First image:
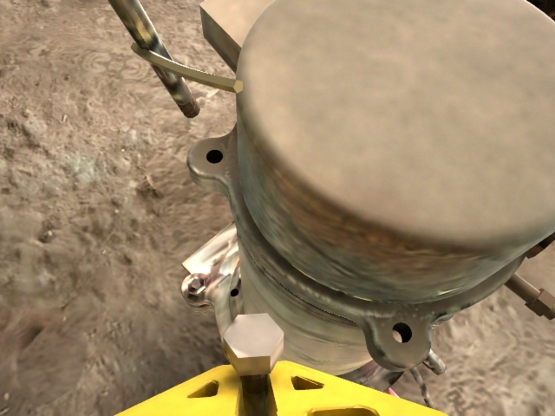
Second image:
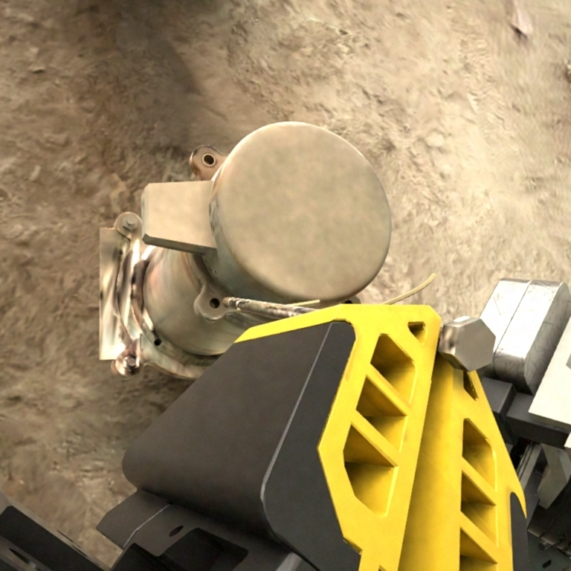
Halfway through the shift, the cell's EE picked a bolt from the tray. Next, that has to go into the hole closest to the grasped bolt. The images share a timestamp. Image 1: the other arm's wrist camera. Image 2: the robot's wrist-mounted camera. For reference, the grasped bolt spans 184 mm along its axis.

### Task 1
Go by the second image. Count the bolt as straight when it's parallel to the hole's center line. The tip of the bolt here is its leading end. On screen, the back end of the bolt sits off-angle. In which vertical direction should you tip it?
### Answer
Up
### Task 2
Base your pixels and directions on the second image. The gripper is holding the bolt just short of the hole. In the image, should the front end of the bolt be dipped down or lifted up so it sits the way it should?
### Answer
down
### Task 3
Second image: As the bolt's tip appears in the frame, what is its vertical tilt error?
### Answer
Tip tilted up
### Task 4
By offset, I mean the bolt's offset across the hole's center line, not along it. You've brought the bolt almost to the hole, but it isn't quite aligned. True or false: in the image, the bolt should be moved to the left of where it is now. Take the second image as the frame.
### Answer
False
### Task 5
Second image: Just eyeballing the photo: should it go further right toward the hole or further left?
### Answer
It should go further right.
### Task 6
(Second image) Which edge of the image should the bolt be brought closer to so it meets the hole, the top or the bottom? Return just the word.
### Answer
top
